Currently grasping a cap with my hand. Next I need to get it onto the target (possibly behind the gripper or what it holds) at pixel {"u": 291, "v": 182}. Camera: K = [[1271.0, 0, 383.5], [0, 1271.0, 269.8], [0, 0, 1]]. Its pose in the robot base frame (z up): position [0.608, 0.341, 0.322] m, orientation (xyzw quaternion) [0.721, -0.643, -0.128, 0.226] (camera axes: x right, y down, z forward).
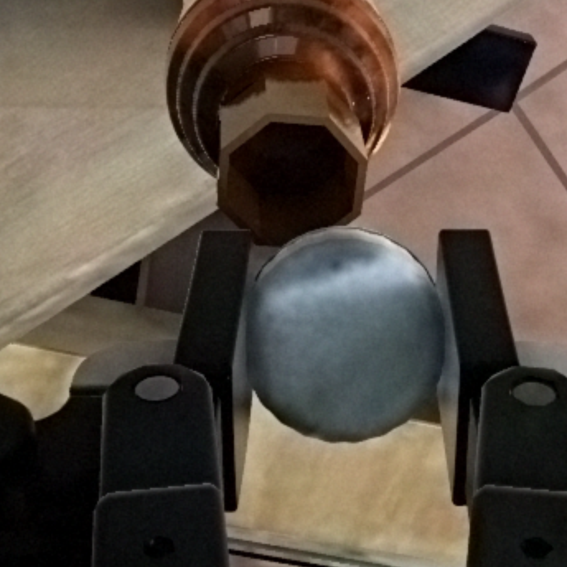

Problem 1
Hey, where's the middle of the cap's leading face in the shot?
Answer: (343, 325)
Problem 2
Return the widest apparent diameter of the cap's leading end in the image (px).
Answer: 200
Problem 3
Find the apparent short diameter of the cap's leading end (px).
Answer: 197
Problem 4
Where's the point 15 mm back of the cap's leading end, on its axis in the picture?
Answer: (344, 338)
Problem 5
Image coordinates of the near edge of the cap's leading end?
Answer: (331, 226)
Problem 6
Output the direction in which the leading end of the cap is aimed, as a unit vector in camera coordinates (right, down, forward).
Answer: [-0.04, -0.07, 1.00]
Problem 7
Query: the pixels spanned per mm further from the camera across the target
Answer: 5.9
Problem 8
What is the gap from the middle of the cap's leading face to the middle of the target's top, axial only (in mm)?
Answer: 18.7
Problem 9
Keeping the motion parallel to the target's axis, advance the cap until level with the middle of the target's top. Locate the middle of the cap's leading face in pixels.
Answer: (334, 264)
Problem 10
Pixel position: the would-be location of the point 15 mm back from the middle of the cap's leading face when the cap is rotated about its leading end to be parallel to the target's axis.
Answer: (352, 383)
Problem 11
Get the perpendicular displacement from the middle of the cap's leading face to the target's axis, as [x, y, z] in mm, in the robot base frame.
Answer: [13.7, 8.3, 0.0]
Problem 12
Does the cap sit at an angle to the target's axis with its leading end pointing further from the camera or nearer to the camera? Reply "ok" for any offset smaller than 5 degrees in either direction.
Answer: further
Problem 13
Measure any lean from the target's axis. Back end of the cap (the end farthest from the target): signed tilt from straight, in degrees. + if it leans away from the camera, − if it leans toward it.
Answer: -25.6°
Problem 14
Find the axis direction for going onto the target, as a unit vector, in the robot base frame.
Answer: [0.00, 0.00, -1.00]
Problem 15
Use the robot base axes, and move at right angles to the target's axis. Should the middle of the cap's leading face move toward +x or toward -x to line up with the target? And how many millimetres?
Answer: 13.7 mm +x
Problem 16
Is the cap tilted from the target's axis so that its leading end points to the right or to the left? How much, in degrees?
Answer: 0.9 degrees right
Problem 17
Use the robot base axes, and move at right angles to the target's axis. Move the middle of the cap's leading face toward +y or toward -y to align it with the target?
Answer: +y
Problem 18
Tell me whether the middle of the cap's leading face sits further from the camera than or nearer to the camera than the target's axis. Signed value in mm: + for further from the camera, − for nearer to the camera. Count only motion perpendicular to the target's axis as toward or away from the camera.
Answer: 15.3
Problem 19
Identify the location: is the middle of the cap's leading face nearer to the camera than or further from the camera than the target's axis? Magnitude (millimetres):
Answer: 15.3 mm further
